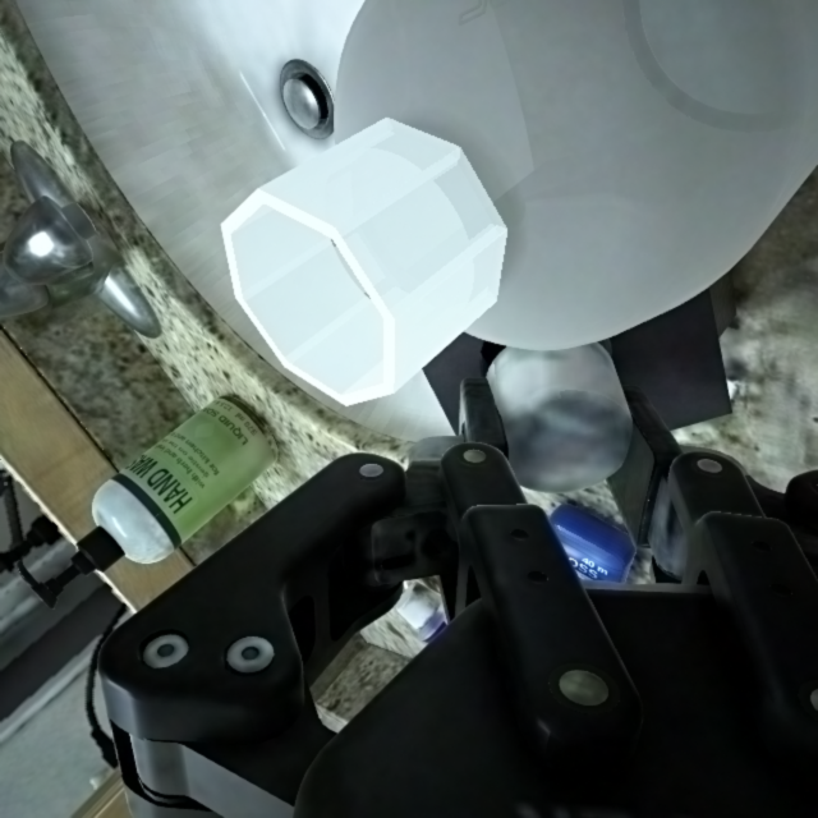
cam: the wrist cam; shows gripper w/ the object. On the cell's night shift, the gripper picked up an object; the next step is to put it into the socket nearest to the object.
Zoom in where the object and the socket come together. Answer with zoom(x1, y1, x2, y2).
zoom(380, 270, 660, 550)
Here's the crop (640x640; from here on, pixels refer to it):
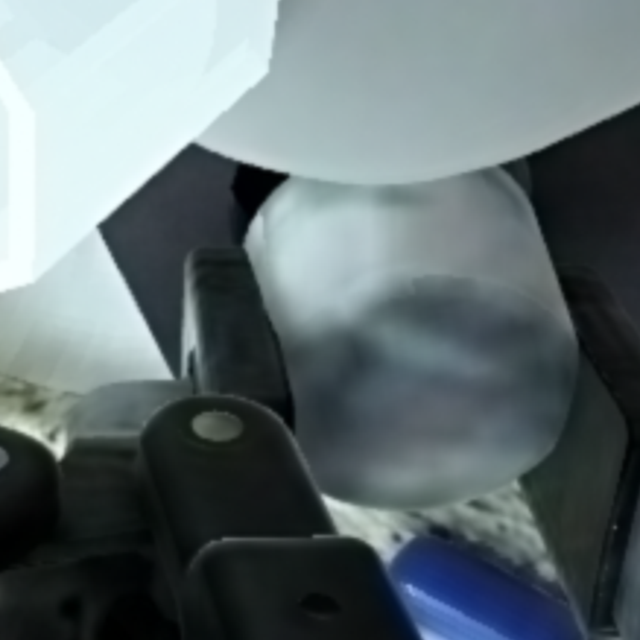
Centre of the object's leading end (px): (388, 261)
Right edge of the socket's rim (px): (530, 173)
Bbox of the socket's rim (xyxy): [227, 76, 529, 324]
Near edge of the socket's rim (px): (349, 81)
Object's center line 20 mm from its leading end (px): (416, 391)
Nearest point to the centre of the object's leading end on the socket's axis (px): (393, 275)
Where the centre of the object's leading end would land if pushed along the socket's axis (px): (373, 194)
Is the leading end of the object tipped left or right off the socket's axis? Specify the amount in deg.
Right, 0.3°
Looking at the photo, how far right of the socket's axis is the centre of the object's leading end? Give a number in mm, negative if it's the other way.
-0.2
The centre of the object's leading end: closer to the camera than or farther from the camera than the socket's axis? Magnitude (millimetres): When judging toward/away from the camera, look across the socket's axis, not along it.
Closer, 1.9 mm
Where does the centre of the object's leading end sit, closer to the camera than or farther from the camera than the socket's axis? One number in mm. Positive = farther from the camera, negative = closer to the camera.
-1.9
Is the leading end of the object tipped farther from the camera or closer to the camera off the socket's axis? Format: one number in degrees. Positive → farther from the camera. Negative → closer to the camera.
-1.4
